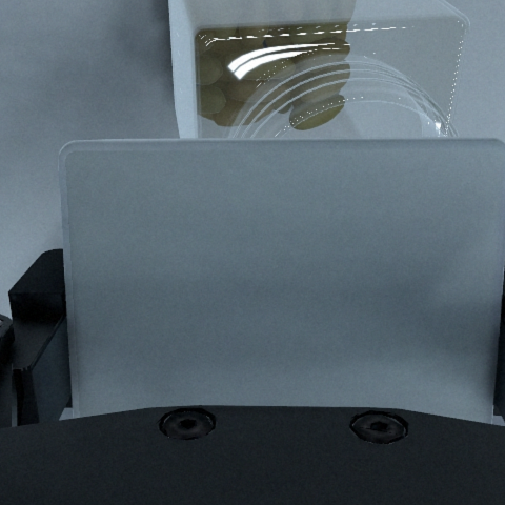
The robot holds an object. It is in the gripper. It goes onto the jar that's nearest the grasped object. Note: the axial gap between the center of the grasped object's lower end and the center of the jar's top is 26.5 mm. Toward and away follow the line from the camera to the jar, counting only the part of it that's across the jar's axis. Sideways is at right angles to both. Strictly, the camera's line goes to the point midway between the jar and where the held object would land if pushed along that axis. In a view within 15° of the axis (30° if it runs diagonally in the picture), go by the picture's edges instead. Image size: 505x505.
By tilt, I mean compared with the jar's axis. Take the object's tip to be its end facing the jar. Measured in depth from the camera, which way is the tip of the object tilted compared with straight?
Away from the camera
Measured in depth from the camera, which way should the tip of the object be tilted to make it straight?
Toward the camera
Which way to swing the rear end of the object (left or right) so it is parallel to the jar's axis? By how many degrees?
1 degree right
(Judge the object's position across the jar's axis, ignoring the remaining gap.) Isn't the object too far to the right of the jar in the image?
No
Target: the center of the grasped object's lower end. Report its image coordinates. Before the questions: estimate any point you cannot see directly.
(280, 314)
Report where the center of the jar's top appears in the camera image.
(353, 208)
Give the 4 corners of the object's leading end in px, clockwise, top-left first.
(102, 138), (467, 136), (445, 478), (117, 470)
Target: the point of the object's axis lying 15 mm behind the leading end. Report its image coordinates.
(279, 338)
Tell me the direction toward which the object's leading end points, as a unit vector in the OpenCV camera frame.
[0.07, -0.23, 0.97]
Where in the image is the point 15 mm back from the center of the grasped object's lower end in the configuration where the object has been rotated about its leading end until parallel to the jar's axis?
(297, 374)
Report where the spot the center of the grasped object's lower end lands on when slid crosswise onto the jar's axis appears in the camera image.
(394, 286)
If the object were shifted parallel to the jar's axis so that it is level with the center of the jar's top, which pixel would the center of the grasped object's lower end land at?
(256, 233)
